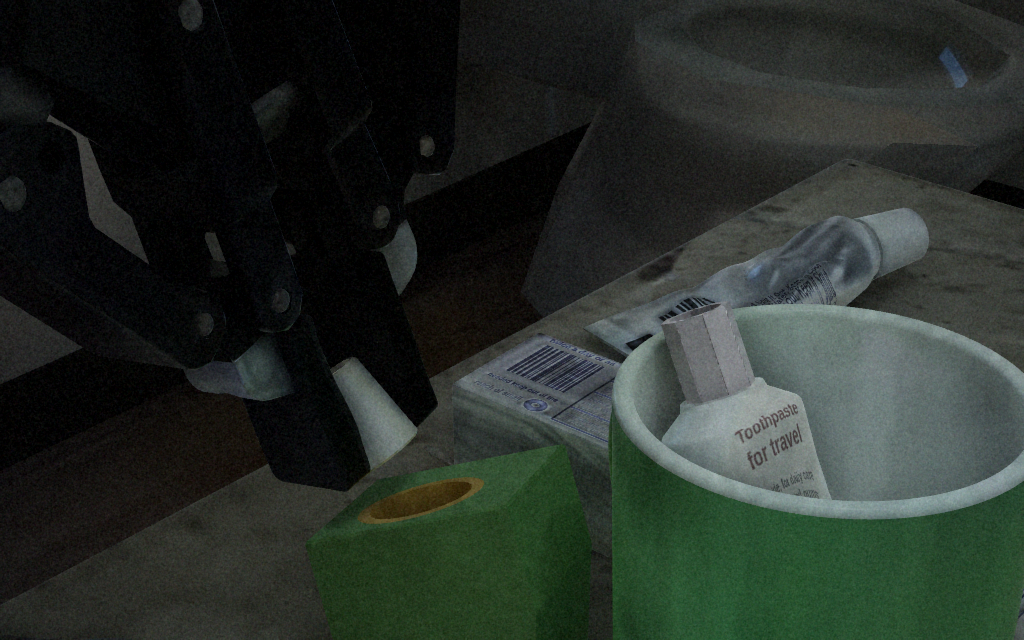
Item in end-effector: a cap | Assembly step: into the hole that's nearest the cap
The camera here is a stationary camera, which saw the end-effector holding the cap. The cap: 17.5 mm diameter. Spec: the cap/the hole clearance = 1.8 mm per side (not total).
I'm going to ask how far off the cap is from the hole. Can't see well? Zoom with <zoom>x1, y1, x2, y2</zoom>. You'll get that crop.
<zoom>250, 360, 530, 640</zoom>
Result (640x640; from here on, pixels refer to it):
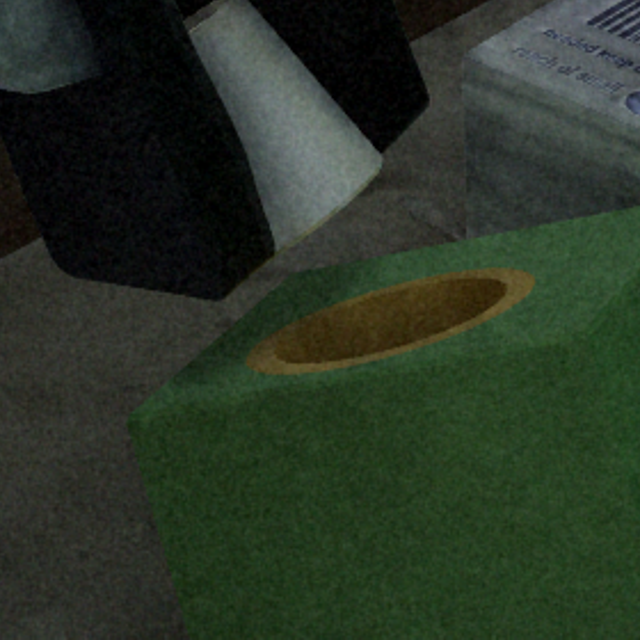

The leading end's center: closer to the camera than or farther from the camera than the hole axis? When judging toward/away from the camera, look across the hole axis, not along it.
Farther

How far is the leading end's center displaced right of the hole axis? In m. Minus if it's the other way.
-0.0047

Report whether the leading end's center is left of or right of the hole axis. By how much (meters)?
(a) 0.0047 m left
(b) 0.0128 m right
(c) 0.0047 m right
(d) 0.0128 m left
a

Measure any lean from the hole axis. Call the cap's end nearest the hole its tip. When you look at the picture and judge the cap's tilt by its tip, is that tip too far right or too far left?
The tip is too far right.

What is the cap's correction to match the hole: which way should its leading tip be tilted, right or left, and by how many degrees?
Left, 20 degrees

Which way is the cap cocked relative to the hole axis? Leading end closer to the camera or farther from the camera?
Closer

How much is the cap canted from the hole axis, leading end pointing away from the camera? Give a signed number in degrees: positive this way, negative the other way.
-3

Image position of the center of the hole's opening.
x=390, y=320

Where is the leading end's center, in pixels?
x=305, y=220

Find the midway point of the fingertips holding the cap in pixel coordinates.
x=249, y=192

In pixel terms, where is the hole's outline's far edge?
x=382, y=294

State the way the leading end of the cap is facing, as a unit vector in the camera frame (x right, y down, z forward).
[0.58, 0.80, 0.12]

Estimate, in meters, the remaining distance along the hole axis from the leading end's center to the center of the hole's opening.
0.0097 m

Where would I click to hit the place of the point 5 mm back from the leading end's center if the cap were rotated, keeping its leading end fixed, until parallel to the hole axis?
x=289, y=166

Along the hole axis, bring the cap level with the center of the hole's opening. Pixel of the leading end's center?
x=335, y=326
